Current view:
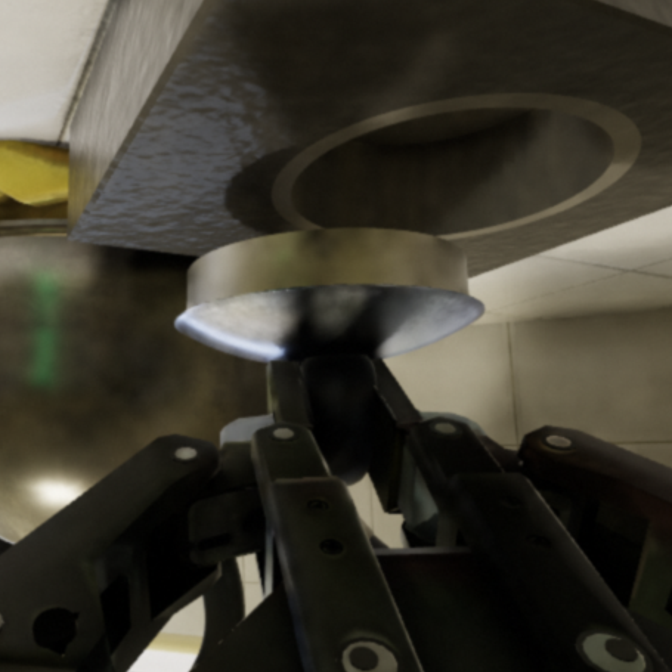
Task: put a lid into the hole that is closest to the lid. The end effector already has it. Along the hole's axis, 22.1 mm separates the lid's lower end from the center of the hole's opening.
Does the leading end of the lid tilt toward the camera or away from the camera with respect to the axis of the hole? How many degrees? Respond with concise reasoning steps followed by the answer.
If it were straight, the lid would be seen about 74° from end-on
It's seen about 75° from end-on
Its tail end leans 75 - 74 = 1° away from the camera, so its leading end points toward the camera
=> Toward, 1 deg

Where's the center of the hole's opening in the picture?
x=440, y=187

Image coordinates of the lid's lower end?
x=321, y=273

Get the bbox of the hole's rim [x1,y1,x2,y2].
[290, 107, 613, 237]

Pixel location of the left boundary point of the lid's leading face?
x=192, y=284

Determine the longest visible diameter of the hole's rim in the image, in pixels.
327 px

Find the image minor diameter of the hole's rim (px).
121 px

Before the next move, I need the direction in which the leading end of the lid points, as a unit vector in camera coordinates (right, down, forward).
[-0.01, -0.99, 0.13]

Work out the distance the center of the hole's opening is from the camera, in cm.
18.5 cm

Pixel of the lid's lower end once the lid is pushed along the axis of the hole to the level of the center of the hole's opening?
x=319, y=190
